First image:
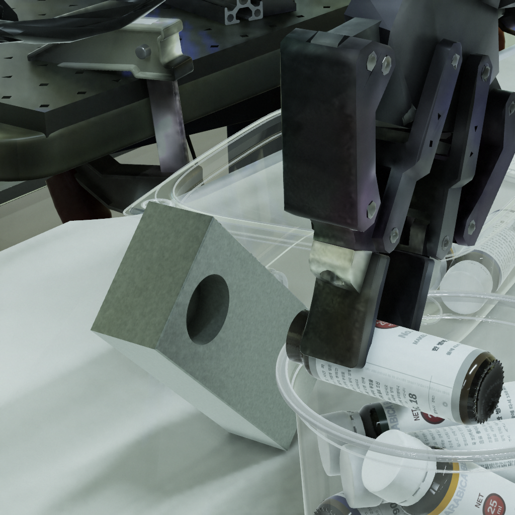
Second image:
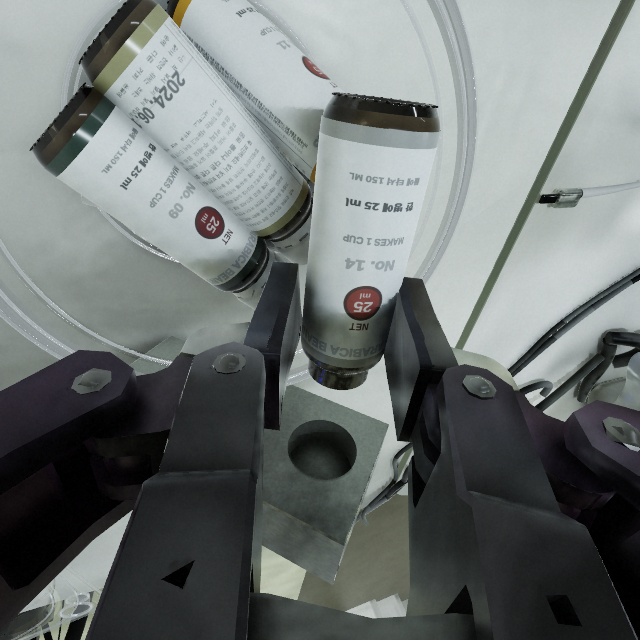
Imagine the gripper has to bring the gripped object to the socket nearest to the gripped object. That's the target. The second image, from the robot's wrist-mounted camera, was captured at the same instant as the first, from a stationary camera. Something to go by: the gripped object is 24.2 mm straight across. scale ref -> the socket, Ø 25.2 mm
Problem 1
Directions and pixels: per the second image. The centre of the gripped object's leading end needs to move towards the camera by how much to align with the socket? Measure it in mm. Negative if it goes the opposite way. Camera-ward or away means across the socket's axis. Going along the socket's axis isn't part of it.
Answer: 0
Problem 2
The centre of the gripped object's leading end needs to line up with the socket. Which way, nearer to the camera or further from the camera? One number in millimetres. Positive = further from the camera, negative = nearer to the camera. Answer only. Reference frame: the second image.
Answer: 0
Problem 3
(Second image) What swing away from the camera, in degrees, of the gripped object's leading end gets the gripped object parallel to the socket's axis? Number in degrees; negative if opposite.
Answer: 1
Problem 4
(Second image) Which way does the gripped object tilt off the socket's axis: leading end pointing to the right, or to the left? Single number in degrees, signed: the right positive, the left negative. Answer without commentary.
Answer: 0
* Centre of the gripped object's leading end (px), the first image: (301, 335)
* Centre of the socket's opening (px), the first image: (208, 309)
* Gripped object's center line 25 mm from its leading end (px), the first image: (365, 354)
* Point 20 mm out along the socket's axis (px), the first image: (255, 323)
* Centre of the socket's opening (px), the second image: (322, 447)
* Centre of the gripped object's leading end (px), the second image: (337, 368)
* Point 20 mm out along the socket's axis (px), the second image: (328, 410)
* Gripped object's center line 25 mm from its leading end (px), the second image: (350, 297)
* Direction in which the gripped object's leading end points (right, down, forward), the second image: [-0.10, 0.83, 0.55]
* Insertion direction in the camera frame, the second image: [-0.10, 0.82, 0.57]
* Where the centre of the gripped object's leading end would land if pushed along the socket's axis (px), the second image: (323, 447)
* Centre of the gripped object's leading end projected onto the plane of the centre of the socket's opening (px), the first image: (207, 309)
